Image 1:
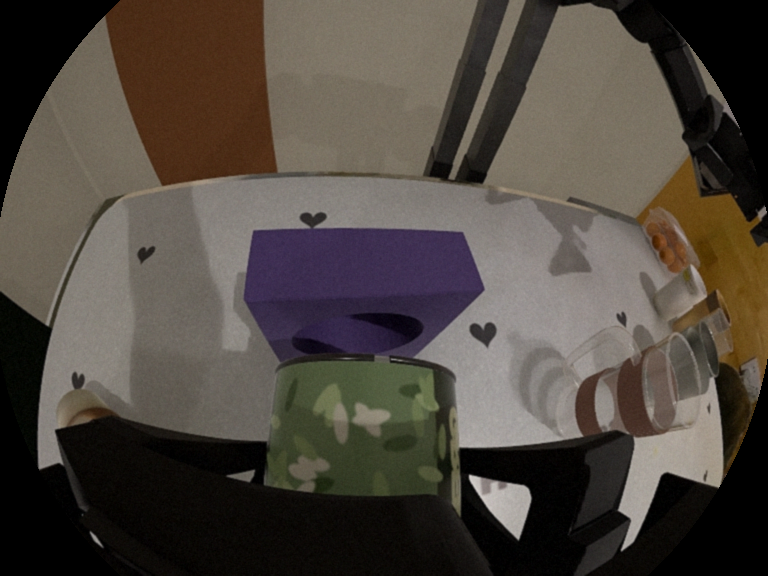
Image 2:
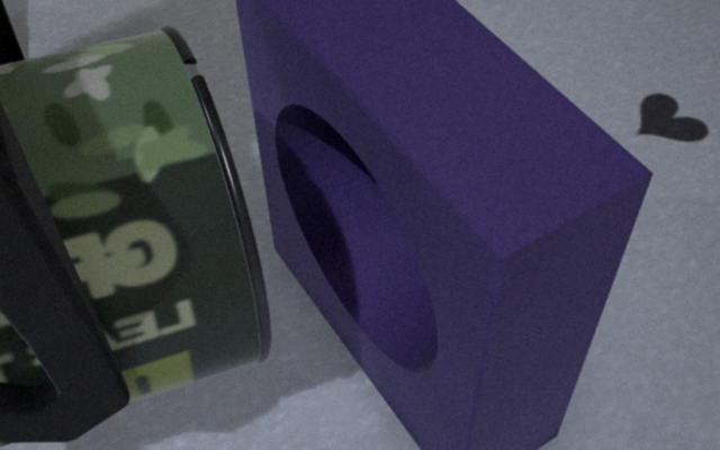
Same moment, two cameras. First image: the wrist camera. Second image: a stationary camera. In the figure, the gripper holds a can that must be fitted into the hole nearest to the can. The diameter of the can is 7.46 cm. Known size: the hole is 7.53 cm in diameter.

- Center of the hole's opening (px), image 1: (358, 339)
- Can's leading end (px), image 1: (365, 382)
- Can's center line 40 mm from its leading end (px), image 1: (362, 478)
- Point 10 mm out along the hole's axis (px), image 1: (360, 356)
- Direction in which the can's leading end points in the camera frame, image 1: [0.01, -0.83, 0.56]
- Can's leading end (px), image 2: (216, 196)
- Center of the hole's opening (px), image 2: (349, 241)
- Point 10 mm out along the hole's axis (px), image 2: (315, 259)
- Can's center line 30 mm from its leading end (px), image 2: (74, 234)
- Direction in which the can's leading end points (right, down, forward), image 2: [0.92, -0.27, 0.27]
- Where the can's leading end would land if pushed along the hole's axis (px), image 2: (335, 139)
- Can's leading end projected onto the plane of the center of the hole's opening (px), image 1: (356, 317)

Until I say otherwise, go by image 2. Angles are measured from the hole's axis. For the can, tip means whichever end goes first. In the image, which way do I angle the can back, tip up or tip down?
Tip up

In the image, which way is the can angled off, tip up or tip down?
Tip down

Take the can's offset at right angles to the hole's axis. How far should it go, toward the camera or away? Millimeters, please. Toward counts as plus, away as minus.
-24 mm

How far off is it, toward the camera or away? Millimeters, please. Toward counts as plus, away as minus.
+24 mm

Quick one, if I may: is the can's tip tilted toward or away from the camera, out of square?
Toward

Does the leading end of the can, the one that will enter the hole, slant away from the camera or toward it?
toward
